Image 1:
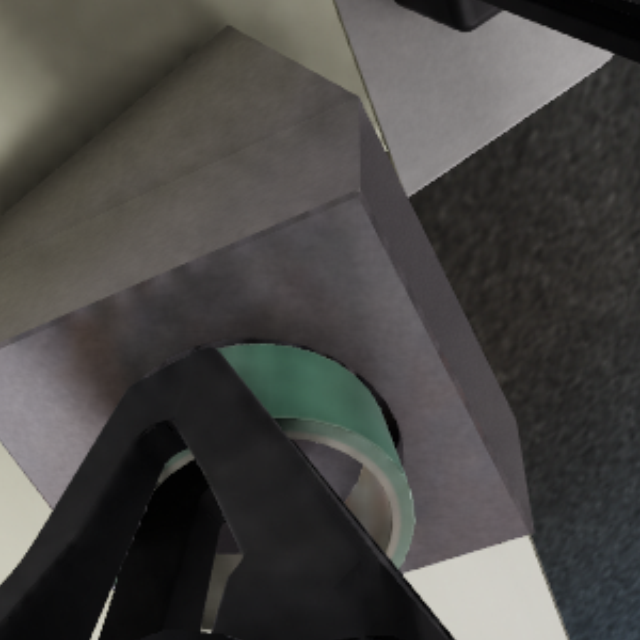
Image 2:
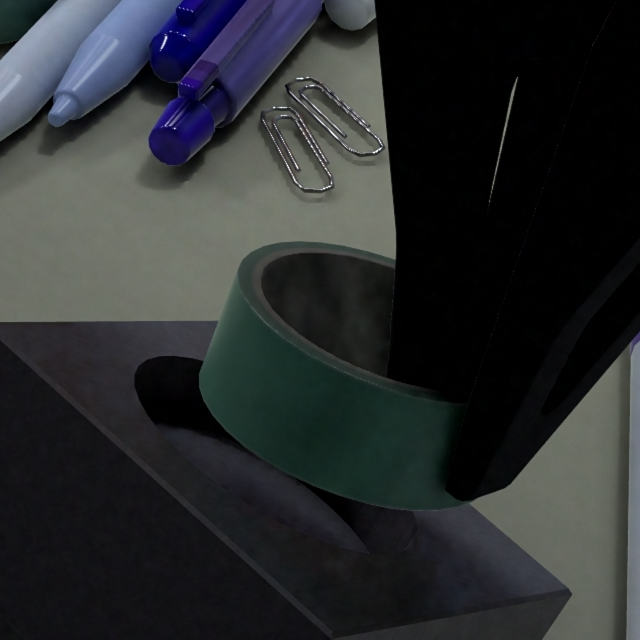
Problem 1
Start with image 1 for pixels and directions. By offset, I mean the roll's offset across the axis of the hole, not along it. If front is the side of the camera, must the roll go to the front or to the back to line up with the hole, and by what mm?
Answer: To the back, 8 mm.
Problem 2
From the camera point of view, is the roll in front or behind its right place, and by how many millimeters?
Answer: In front, 8 mm
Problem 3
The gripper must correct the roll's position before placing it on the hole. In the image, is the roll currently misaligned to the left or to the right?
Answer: To the left
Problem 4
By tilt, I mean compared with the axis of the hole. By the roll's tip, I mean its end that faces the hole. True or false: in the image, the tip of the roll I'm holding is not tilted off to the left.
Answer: False
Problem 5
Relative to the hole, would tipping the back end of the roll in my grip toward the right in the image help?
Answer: No
